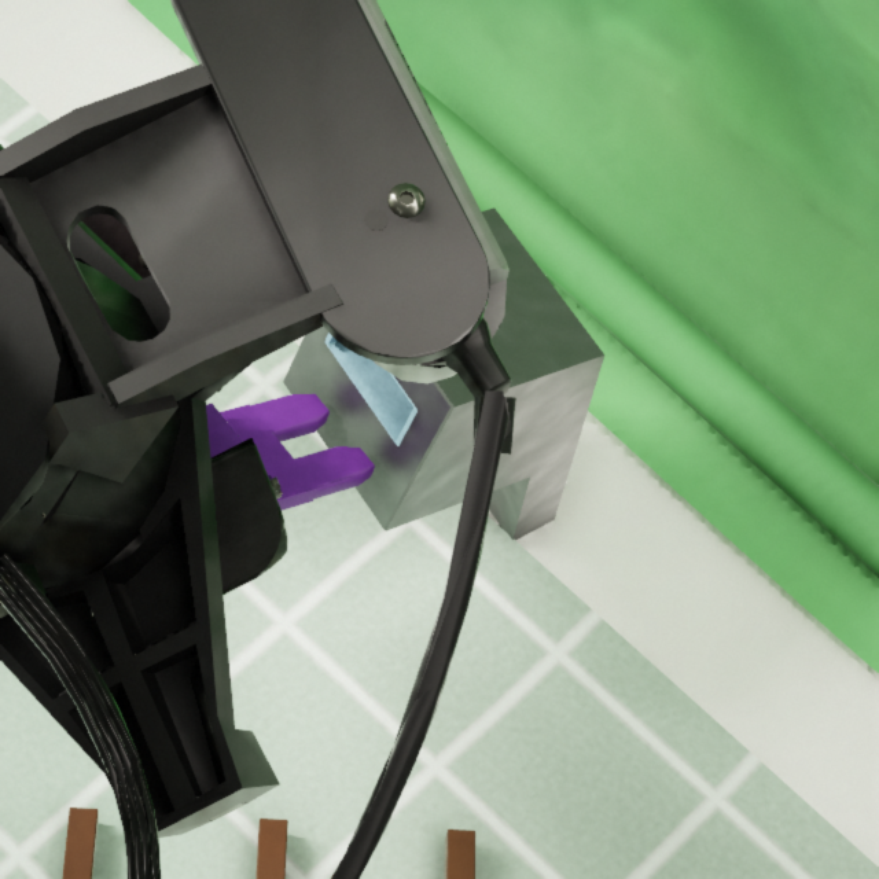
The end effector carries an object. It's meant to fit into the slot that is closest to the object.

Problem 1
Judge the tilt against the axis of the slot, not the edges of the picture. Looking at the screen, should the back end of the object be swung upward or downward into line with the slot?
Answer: downward

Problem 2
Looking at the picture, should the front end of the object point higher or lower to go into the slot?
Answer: higher

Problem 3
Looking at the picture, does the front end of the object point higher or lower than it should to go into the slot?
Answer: lower

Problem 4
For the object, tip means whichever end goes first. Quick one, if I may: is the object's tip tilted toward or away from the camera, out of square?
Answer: Away

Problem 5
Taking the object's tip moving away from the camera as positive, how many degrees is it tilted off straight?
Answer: 3°

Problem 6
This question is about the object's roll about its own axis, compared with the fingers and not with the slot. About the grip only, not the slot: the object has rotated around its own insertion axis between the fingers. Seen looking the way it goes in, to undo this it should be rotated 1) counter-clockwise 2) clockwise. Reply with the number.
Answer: 2

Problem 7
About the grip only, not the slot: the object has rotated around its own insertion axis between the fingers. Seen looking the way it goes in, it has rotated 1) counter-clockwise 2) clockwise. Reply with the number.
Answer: 1

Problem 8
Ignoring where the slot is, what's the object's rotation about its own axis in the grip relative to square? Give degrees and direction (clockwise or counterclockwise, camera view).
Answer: 21° counterclockwise

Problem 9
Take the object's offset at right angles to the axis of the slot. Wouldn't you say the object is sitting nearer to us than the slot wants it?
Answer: No

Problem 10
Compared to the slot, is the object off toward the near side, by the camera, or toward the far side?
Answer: Toward the far side, 13.5 mm.

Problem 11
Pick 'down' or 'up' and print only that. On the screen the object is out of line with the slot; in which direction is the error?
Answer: down

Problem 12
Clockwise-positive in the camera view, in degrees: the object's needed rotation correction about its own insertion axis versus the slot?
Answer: 8°

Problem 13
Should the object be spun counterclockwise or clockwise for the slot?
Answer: Clockwise
